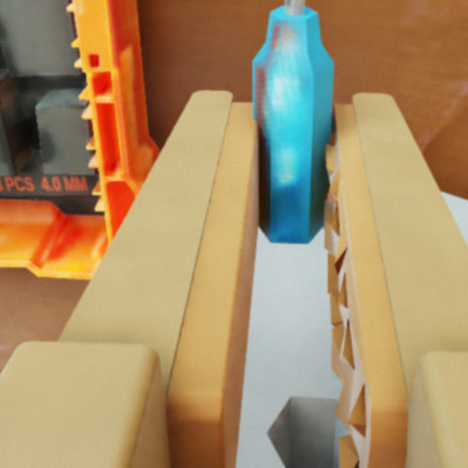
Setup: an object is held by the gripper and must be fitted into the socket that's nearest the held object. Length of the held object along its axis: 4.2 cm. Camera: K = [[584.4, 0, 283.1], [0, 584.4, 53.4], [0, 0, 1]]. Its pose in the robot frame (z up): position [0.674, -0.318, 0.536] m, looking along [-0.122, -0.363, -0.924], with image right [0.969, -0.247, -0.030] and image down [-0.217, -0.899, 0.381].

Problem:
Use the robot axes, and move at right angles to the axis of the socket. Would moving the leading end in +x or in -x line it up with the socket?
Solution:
+x
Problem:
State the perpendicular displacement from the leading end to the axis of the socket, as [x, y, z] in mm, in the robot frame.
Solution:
[3.5, -0.9, 2.6]
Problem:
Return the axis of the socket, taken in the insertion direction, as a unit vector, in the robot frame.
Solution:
[-0.25, -0.97, 0.00]
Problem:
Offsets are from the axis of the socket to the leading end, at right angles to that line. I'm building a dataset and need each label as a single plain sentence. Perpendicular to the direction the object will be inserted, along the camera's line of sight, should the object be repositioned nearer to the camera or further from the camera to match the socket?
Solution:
It should be repositioned nearer to the camera.
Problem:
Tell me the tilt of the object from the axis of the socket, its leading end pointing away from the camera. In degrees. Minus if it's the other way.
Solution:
1
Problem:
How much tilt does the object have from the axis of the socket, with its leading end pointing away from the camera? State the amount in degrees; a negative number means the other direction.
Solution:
1
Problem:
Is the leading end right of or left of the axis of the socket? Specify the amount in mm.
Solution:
left, 3.6 mm
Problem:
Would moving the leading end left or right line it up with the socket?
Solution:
right
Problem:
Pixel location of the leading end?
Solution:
(290, 227)
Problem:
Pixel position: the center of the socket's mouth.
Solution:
(315, 435)
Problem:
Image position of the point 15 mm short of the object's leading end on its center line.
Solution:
(292, 106)
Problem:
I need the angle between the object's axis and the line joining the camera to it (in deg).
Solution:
50°
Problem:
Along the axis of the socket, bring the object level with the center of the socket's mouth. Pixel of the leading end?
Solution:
(287, 415)
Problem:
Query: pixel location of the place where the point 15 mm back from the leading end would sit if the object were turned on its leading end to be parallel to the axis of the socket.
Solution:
(292, 105)
